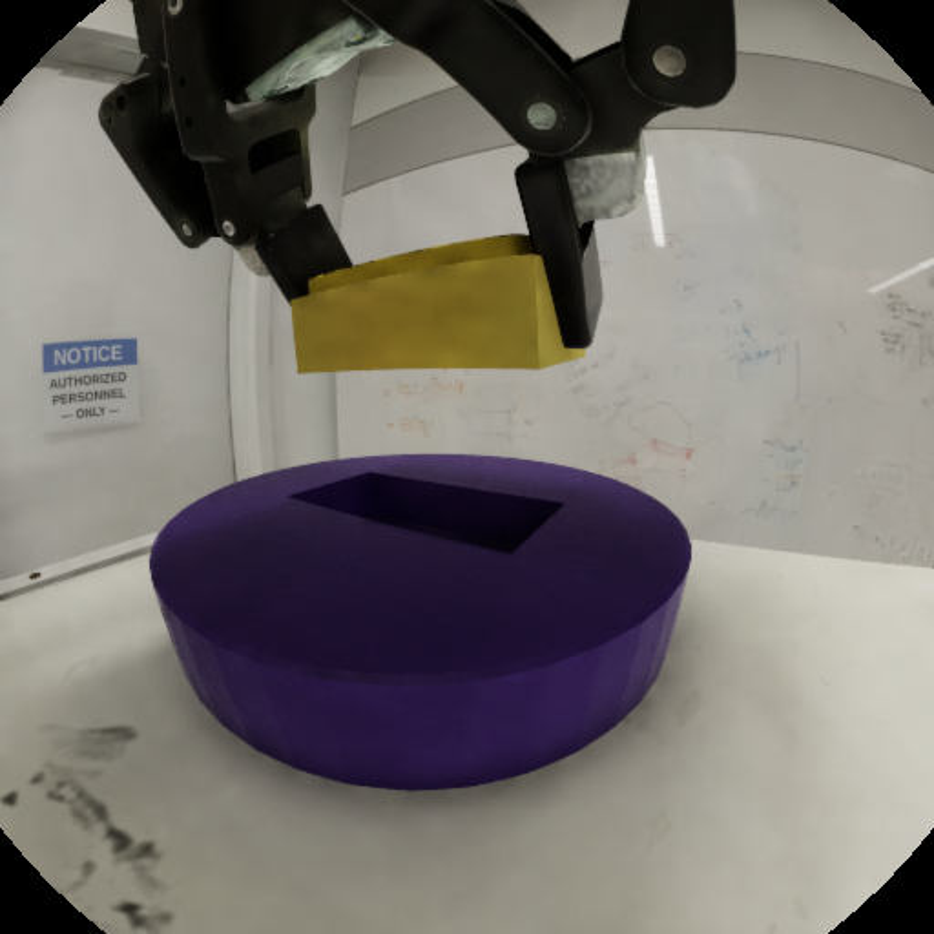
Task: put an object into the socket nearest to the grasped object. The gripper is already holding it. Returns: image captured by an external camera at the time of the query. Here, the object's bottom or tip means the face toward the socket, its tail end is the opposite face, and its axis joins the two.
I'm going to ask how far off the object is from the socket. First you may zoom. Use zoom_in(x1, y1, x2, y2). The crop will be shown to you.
zoom_in(120, 120, 670, 670)
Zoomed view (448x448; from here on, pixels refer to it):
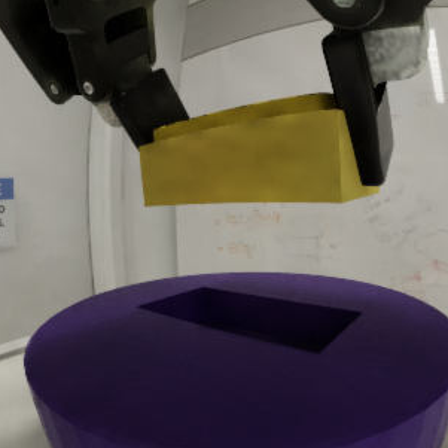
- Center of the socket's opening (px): (243, 310)
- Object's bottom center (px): (255, 196)
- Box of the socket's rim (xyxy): [135, 286, 363, 353]
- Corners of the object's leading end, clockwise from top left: (144, 206), (211, 194), (379, 192), (342, 203)
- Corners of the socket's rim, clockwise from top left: (135, 306), (203, 286), (363, 312), (318, 353)
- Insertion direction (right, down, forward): [-0.01, 0.98, 0.22]
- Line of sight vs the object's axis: 86°
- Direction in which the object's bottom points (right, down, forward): [0.05, 0.94, 0.33]
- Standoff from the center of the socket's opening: 34.9 mm
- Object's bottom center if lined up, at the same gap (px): (241, 197)
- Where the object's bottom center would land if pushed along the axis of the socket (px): (256, 313)
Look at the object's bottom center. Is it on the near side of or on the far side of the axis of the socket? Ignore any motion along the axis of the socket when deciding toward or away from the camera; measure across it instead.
Near side
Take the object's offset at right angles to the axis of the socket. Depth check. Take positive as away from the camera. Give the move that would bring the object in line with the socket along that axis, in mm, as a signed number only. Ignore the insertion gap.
+3.2
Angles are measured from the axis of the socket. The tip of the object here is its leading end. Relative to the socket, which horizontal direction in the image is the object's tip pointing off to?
Right
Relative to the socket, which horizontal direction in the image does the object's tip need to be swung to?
Left
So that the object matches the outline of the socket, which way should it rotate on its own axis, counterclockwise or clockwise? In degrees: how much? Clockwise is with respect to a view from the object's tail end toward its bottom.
Counterclockwise, 1°
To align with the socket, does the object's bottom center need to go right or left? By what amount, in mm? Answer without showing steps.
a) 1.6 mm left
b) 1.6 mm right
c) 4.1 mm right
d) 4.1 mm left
d
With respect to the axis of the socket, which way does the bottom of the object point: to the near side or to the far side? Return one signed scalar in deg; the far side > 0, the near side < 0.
6
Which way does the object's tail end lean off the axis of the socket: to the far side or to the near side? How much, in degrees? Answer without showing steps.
Near side, 6°
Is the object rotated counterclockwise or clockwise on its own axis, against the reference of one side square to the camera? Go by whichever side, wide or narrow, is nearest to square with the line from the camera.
Clockwise
